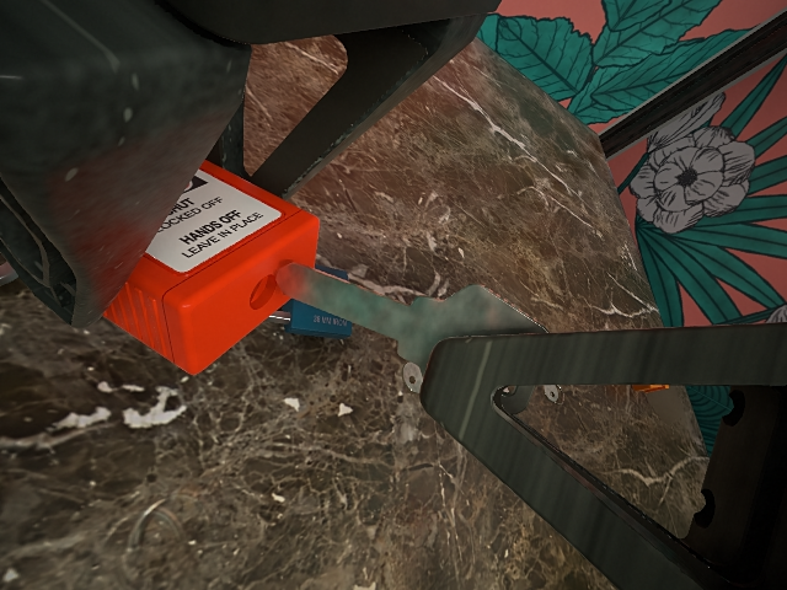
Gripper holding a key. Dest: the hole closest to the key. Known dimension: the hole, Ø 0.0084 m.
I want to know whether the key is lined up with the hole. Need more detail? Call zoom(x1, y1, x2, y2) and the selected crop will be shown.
zoom(230, 210, 430, 410)
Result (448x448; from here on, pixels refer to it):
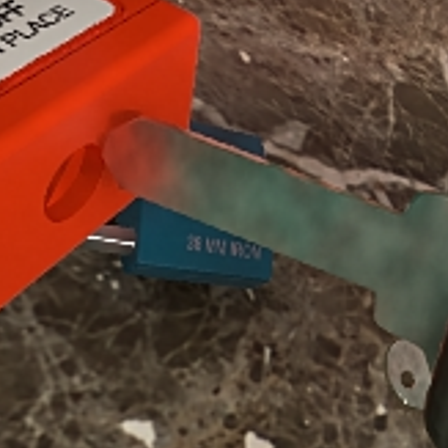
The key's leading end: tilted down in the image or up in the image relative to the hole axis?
Down
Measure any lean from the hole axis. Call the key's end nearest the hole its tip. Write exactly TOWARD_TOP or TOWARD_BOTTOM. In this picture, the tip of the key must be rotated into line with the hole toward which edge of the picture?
TOWARD_TOP
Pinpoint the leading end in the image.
[109, 142]
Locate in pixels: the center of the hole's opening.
[74, 183]
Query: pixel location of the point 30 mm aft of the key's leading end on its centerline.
[404, 256]
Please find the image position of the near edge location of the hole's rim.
[54, 173]
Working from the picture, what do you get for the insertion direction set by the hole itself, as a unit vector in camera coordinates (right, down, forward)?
[-0.86, -0.46, 0.23]
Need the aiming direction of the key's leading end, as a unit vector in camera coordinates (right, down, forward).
[-0.91, -0.34, 0.21]
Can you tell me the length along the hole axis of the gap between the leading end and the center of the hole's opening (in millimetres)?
1.3 mm
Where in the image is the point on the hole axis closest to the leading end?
[85, 189]
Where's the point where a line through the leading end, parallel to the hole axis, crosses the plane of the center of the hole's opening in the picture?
[98, 136]
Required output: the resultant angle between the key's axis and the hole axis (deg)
8°
